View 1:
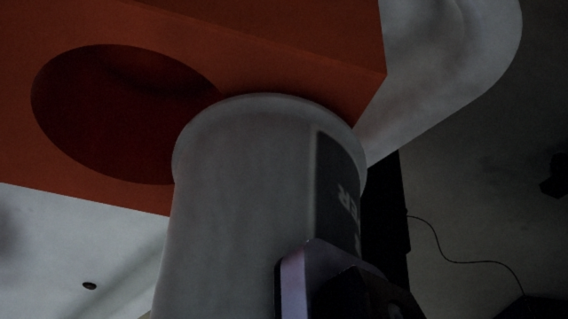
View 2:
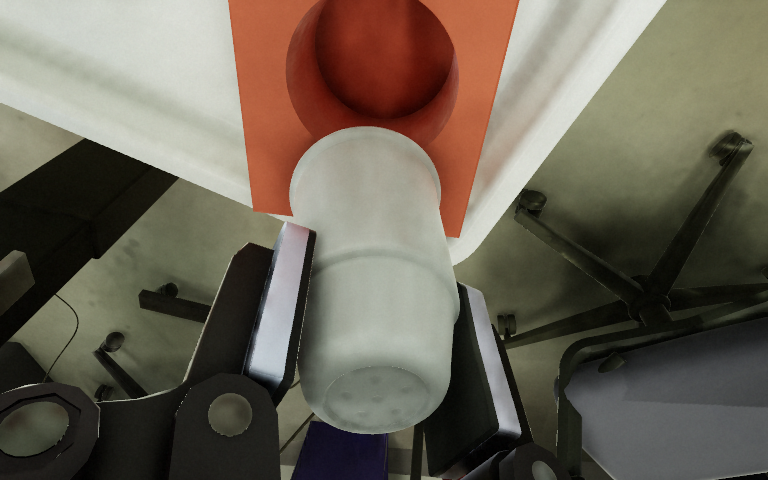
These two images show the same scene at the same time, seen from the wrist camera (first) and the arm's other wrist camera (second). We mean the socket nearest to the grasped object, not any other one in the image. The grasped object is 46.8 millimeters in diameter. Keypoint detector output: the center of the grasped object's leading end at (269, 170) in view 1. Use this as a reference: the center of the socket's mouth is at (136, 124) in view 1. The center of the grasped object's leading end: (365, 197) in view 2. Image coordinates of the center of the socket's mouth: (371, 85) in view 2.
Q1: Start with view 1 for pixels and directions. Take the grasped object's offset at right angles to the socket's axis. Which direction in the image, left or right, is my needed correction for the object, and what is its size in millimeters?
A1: Left, 33.1 mm
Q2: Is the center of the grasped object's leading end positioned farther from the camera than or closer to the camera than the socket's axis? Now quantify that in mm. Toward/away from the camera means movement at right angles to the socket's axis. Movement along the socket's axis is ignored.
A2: 1.8 mm farther
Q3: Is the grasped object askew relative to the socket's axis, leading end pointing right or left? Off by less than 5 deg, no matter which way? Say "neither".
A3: neither
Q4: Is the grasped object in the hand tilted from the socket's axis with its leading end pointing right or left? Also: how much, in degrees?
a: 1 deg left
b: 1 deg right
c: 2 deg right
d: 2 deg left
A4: c
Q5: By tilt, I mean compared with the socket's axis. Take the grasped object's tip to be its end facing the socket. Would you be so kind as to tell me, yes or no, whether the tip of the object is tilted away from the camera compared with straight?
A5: Yes
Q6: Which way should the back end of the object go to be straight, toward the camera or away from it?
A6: Away from the camera, by 9°.
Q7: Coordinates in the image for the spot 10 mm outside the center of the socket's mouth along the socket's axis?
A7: (127, 157)
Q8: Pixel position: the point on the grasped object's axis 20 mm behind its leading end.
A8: (264, 233)
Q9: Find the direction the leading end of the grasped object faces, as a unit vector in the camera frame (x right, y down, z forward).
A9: [0.03, -0.66, 0.75]
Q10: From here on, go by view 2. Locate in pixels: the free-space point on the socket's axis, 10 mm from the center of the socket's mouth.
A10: (366, 97)
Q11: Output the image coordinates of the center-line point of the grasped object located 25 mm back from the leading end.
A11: (368, 243)
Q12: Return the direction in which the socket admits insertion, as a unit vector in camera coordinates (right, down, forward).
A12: [0.09, -0.60, 0.79]
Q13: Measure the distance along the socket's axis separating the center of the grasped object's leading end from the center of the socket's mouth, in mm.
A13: 5.2
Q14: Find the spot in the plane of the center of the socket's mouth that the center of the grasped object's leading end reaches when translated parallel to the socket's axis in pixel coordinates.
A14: (367, 188)
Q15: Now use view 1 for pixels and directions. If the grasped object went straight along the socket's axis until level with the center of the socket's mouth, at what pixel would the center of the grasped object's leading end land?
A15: (270, 153)
